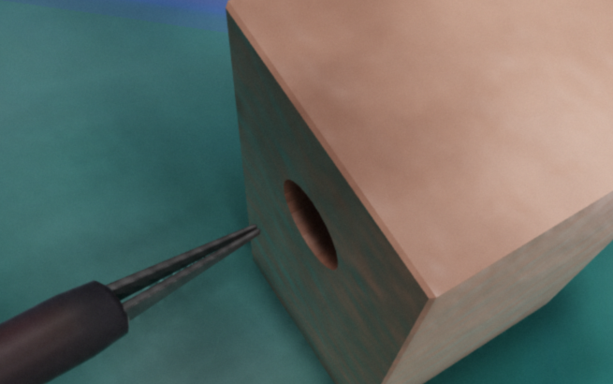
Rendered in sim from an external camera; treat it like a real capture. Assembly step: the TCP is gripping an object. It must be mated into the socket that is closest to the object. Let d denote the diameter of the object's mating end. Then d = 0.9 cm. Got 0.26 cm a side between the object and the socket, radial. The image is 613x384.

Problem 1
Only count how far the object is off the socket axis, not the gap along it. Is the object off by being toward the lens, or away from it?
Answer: Away from the lens, 4.6 mm.
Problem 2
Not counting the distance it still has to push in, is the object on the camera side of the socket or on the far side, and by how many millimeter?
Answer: On the far side, 4.6 mm.
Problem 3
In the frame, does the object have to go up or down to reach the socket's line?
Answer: It has to go down in the frame.
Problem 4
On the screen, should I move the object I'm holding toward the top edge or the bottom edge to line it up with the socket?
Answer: bottom
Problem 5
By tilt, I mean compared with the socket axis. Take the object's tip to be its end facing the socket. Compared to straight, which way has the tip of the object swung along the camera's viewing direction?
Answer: Away from the camera
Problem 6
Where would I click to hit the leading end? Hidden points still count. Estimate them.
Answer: (258, 228)
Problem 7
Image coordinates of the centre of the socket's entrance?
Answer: (310, 225)
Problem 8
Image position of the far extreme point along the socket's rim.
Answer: (299, 230)
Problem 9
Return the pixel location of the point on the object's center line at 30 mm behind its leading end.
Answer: (59, 334)
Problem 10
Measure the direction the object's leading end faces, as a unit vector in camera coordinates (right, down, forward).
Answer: [0.73, -0.51, 0.45]
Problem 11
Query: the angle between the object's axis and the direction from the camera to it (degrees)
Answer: 69°
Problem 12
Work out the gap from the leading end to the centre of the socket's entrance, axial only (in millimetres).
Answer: 5.8 mm
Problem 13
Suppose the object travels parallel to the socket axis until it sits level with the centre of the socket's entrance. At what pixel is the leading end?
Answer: (292, 210)
